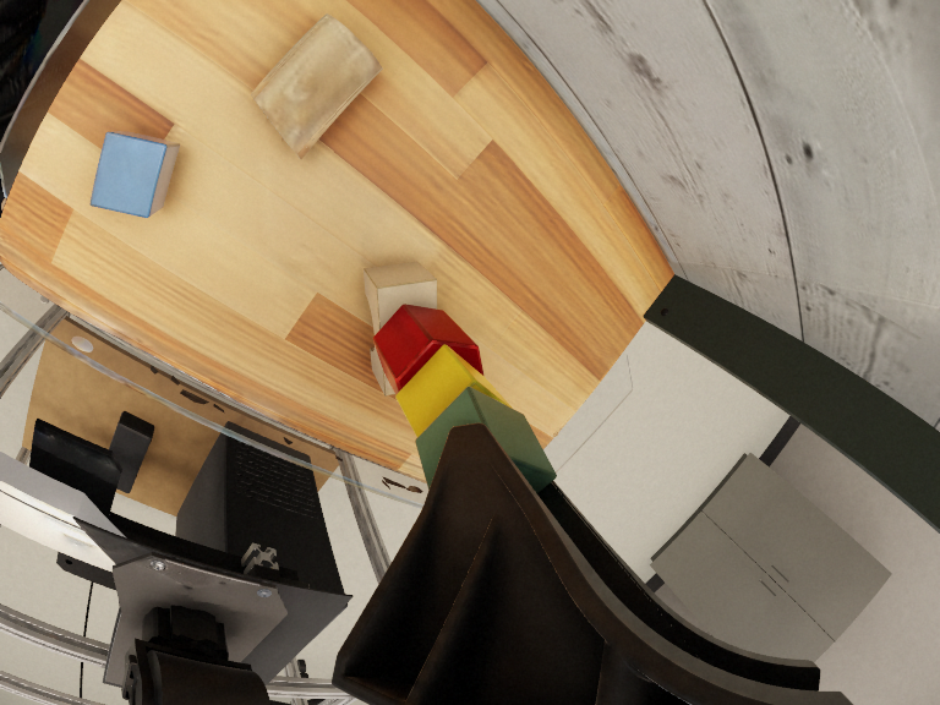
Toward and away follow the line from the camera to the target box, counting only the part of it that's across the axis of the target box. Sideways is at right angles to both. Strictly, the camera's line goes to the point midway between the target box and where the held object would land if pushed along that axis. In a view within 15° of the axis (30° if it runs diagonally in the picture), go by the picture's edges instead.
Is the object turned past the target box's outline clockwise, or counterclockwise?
counterclockwise
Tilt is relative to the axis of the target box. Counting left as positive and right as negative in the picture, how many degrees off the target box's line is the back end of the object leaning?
10°
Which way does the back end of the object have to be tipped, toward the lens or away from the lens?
Toward the lens
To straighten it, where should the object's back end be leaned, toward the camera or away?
It should be leaned toward the camera.
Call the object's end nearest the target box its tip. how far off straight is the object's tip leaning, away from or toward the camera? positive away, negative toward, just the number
-3°
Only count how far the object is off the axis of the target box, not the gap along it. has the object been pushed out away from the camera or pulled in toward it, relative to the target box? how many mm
pulled in toward the camera, 5.4 mm
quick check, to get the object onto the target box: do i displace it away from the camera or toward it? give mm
away from the camera, 5.4 mm
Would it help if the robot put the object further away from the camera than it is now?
Yes
